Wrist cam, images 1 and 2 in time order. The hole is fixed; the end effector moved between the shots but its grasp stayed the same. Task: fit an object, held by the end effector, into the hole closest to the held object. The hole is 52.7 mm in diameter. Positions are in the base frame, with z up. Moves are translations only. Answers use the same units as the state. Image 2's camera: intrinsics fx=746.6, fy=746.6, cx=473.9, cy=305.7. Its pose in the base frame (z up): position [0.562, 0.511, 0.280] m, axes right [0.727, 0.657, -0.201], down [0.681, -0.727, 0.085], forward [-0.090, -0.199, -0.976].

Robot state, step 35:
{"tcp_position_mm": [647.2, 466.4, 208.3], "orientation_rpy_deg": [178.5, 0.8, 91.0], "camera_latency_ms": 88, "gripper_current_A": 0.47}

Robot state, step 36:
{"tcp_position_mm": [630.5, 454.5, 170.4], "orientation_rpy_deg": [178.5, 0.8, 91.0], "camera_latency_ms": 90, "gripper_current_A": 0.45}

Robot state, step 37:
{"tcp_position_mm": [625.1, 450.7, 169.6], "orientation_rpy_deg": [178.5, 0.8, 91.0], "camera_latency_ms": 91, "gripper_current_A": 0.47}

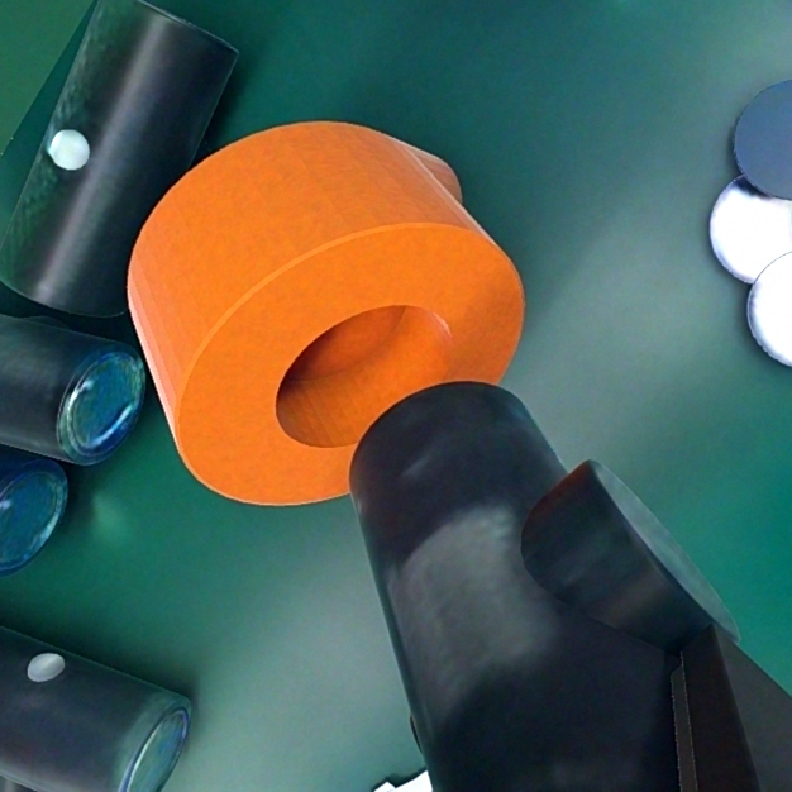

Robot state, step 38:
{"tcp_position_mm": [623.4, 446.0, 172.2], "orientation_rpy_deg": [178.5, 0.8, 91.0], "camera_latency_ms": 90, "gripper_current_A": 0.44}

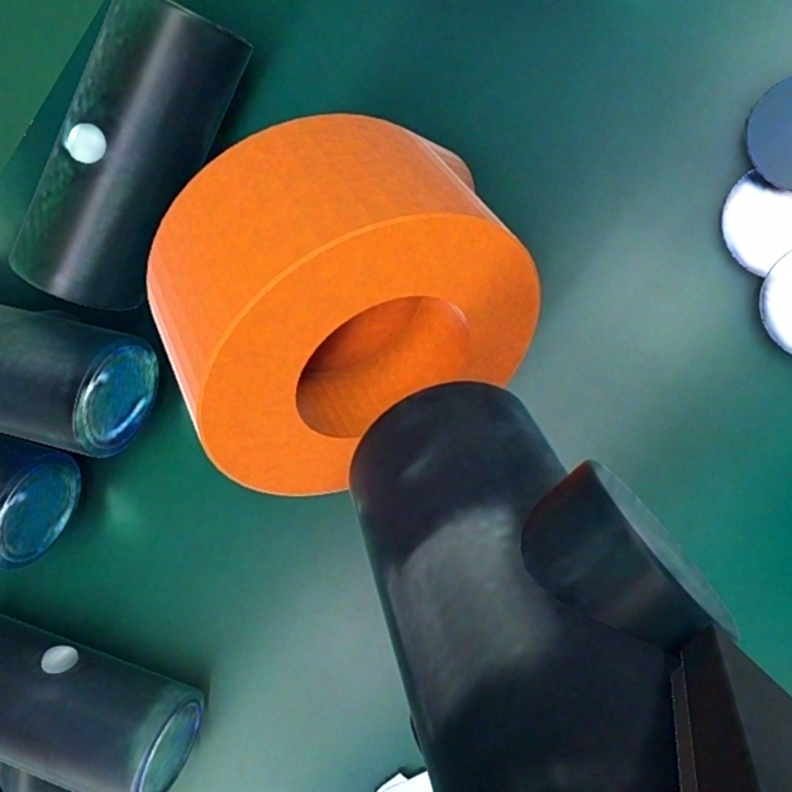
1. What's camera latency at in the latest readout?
90 ms
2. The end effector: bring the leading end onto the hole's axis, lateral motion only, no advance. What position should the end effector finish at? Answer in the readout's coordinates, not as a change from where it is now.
[626.1, 443.4, 168.1]
